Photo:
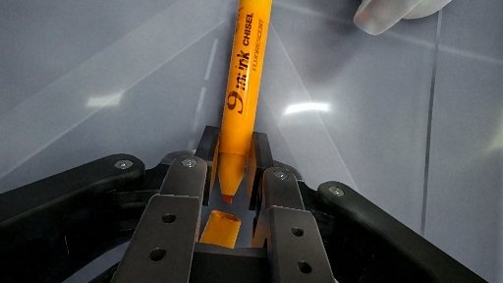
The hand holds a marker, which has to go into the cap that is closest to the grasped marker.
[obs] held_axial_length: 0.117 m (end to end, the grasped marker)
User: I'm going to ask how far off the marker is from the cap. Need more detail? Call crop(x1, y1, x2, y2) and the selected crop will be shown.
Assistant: crop(180, 140, 280, 240)
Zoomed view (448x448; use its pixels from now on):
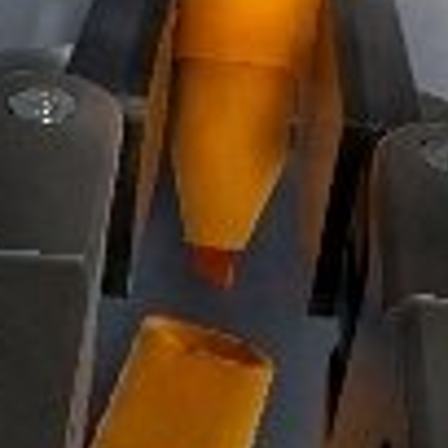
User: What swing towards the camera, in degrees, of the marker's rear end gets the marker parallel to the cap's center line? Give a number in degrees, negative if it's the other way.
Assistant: -2
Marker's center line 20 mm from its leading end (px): (238, 117)
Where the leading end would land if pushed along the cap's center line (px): (196, 336)
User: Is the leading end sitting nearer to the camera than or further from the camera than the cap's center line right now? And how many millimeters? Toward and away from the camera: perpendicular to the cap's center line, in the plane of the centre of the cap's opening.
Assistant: Hard to tell from this view: probably between 4.0 mm nearer and 7.0 mm further. A closer look or another angle would help.
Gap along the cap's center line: 5.8 mm
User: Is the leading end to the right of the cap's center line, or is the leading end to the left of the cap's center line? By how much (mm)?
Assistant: Left, 1.6 mm
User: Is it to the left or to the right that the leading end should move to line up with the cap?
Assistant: Right
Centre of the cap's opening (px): (209, 342)
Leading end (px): (214, 288)
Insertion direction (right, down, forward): [-0.33, 0.93, -0.14]
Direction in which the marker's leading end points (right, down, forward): [-0.13, 0.99, -0.10]
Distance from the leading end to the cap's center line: 1.6 mm
